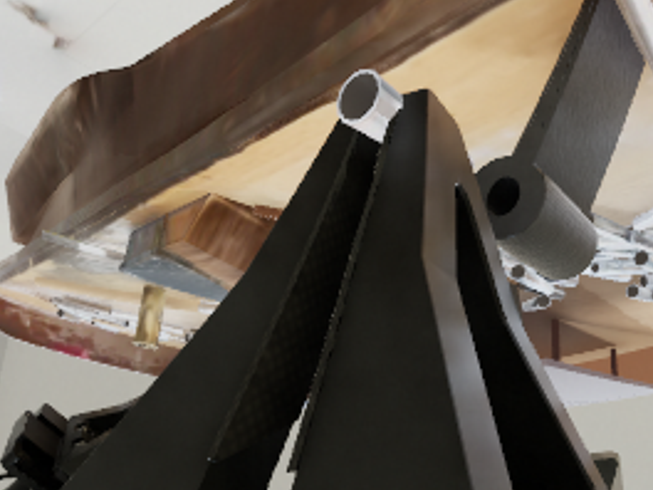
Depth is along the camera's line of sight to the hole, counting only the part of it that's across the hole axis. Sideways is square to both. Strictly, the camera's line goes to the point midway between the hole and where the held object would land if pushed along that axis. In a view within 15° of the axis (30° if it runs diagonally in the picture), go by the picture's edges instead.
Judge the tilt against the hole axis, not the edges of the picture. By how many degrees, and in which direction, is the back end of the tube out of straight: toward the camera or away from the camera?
10°, toward the camera
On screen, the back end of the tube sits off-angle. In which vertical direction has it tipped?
Down
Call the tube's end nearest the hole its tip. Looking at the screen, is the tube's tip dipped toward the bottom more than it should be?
No
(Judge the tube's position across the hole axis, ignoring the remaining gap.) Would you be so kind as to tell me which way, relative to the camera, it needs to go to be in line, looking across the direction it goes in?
Toward the camera
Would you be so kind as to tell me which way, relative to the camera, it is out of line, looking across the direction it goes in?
Away from the camera
